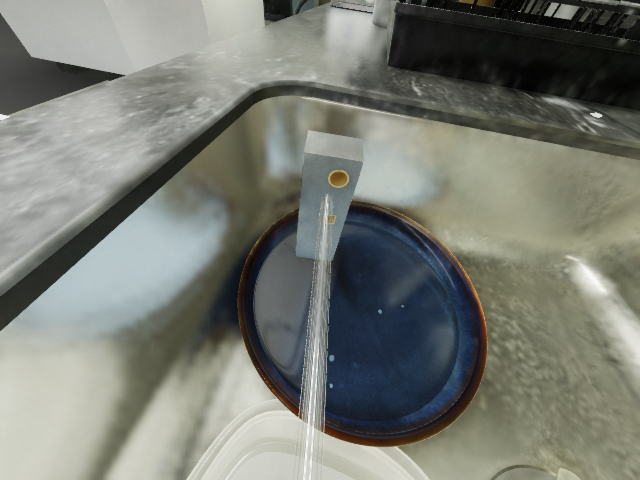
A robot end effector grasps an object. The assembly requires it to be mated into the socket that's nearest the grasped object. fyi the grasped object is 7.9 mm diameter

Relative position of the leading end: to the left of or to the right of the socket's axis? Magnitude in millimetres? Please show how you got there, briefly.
Leading end at (327, 199), socket at (338, 179)
Gap along the axis ≈ 18.0 mm
Pushed straight in, it lands at (328, 182)
Its miss has a component of 10.0 px left
Scale that way ≈ 1.46 px/mm
Offset = 10.0 / 1.46 = 6.8 mm
Answer: left, 6.8 mm
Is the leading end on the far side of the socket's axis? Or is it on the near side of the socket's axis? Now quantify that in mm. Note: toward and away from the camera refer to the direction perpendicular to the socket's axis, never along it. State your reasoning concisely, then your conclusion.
Leading end at (327, 199), socket at (338, 179)
Gap along the axis ≈ 18.0 mm
Pushed straight in, it lands at (328, 182)
Its miss has a component of 3.4 px to the far side
Scale that way ≈ 1.23 px/mm
Offset = 3.4 / 1.23 = 2.8 mm
Answer: far side, 2.8 mm
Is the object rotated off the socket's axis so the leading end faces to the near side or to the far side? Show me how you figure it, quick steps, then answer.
Leading end at (327, 199)
50 mm back along its center line: (322, 261)
If it were straight, that would be at (322, 264)
The difference has a component of 3.6 px to the near side
At about 1.14 px/mm, that's 3.6 / 1.14 = 3.2 mm
Its rear end leans asin(3.2 / 50) = 4° that way, so its leading end points to the far side
Answer: far side
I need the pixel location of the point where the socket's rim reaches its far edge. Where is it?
(338, 186)
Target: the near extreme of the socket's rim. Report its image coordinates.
(339, 171)
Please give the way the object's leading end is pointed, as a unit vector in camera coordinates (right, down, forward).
[0.07, -0.73, 0.68]
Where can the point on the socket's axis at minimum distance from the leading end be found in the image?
(338, 196)
